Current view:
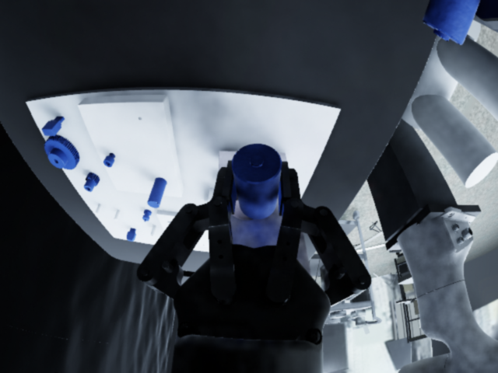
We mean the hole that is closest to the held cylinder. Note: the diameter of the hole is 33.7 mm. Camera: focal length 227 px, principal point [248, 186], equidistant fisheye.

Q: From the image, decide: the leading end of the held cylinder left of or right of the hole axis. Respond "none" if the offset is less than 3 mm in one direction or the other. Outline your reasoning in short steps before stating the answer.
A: Leading end at [257, 202], hole at [245, 203]
Gap along the axis ≈ 5.5 mm
Pushed straight in, it lands at [257, 205]
Its miss has a component of 11.3 px right
Scale that way ≈ 1.12 px/mm
Offset = 11.3 / 1.12 = 10.1 mm
Answer: Right
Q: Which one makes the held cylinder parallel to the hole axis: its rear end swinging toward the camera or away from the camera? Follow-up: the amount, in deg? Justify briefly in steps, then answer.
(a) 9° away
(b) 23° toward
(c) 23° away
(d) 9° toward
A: If it were straight, the held cylinder would be seen about 35° from end-on
It's seen about 26° from end-on
Its rear end leans 35 - 26 = 9° toward the camera, so its leading end points away from the camera
Answer: a
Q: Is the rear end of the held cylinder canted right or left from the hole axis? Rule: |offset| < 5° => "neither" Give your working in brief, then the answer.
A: Leading end at [257, 202]
50 mm back along its center line: [256, 170]
If it were straight, that would be at [266, 162]
The difference has a component of 8.3 px left
At about 1.44 px/mm, that's 8.3 / 1.44 = 5.8 mm
Its rear end leans asin(5.8 / 50) = 7° that way, so its leading end points right
Answer: Left
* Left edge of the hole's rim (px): [227, 200]
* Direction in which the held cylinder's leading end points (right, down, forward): [0.05, 0.50, 0.87]
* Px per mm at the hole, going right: 1.1
